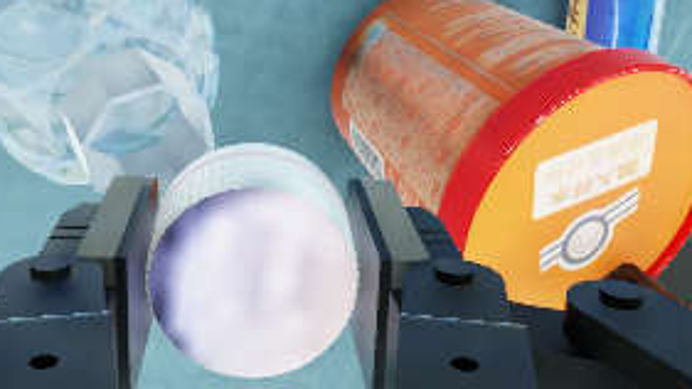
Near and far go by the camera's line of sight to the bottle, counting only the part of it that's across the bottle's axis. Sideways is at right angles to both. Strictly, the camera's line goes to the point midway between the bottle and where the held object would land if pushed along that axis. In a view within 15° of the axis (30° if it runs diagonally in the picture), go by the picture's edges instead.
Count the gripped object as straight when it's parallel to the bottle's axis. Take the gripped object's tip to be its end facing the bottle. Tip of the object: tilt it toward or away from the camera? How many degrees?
Toward, 24°

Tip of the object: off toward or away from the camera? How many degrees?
Away, 24°

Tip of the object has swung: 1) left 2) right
2

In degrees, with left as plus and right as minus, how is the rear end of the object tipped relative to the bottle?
+13°

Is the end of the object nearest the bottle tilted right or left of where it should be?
right

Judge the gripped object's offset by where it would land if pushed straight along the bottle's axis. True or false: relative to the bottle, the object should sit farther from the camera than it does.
False

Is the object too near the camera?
No

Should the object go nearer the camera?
Yes

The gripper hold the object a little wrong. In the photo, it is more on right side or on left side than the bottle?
Right side
